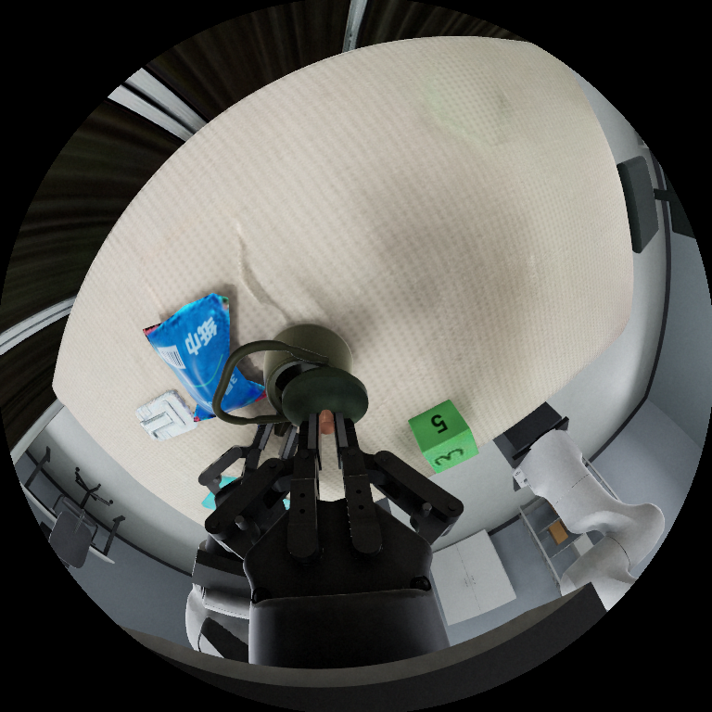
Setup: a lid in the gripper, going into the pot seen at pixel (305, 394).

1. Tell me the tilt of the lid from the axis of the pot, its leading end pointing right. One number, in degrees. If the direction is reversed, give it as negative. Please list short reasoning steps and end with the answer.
Leading end at [324, 393]
30 mm back along its center line: [326, 424]
If it were straight, that would be at [325, 417]
The difference has a component of 1.4 px right
At about 1.43 px/mm, that's 1.4 / 1.43 = 1.0 mm
Its back end leans asin(1.0 / 30) = 2° that way, so its leading end points left
=> -2

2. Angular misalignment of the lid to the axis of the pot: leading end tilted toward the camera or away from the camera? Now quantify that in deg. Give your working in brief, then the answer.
If it were straight, the lid would be seen about 35° from end-on
It's seen about 48° from end-on
Its back end leans 48 - 35 = 13° away from the camera, so its leading end points toward the camera
=> toward, 13 degrees

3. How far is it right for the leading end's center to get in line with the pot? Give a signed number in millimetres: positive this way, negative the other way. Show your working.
Leading end at [324, 393], pot at [305, 394]
Gap along the axis ≈ 27.4 mm
Pushed straight in, it lands at [324, 375]
Its miss has a component of 18.0 px right
Scale that way ≈ 1.1 px/mm
Offset = 18.0 / 1.1 = 16.4 mm
=> -16.4

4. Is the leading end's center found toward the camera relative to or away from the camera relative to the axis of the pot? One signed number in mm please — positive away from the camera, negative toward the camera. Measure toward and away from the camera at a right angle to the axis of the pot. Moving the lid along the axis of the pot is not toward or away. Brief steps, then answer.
Leading end at [324, 393], pot at [305, 394]
Gap along the axis ≈ 27.4 mm
Pushed straight in, it lands at [324, 375]
Its miss has a component of 19.2 px toward the camera
Scale that way ≈ 0.93 px/mm
Offset = 19.2 / 0.93 = 20.6 mm
=> -20.6

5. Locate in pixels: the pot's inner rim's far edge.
[305, 422]

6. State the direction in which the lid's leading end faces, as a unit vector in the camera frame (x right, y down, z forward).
[-0.12, -0.63, 0.77]

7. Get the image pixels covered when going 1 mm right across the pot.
1.1
